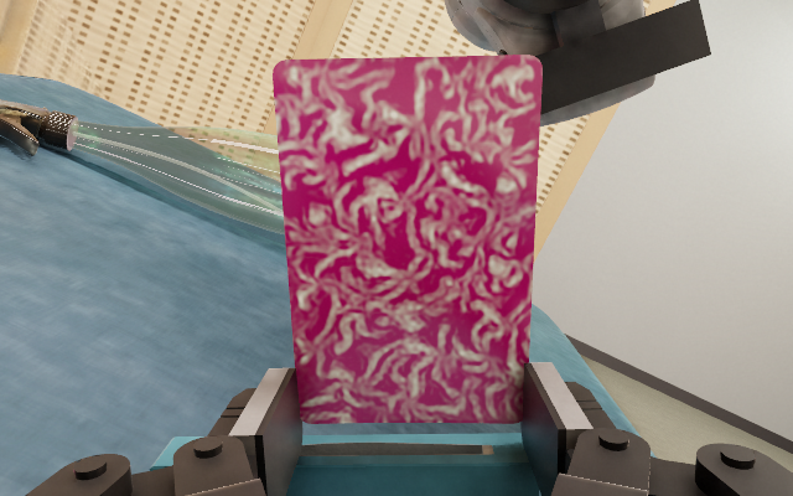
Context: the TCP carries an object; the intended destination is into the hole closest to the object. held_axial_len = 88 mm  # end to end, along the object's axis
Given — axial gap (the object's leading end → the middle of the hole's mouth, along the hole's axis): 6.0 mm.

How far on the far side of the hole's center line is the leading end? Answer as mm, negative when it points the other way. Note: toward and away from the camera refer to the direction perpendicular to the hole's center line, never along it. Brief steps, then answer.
Leading end at [412, 423], hole at [359, 448]
Gap along the axis ≈ 6.0 mm
Pushed straight in, it lands at [412, 444]
Its miss has a component of 1.9 px further from the camera
Scale that way ≈ 2.09 px/mm
Offset = 1.9 / 2.09 = 0.9 mm
=> +0.9
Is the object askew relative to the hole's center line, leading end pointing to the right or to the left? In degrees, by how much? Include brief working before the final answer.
Leading end at [412, 423]
50 mm back along its center line: [409, 231]
If it were straight, that would be at [407, 227]
The difference has a component of 0.9 px to the right
At about 4.32 px/mm, that's 0.9 / 4.32 = 0.2 mm
Its rear end leans asin(0.2 / 50) = 0° that way
=> 0°
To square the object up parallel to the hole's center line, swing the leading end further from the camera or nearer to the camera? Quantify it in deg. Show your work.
If it were straight, the object would be seen about 62° from end-on
It's seen about 57° from end-on
Its rear end leans 62 - 57 = 5° nearer to the camera, so its leading end points further from the camera
=> 5° nearer
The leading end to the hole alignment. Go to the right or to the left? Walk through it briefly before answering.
Leading end at [412, 423], hole at [359, 448]
Gap along the axis ≈ 6.0 mm
Pushed straight in, it lands at [412, 444]
Its miss has a component of 53.3 px to the right
Scale that way ≈ 3.95 px/mm
Offset = 53.3 / 3.95 = 13.5 mm
=> left
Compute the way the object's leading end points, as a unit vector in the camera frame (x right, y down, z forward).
[0.02, 0.96, 0.29]
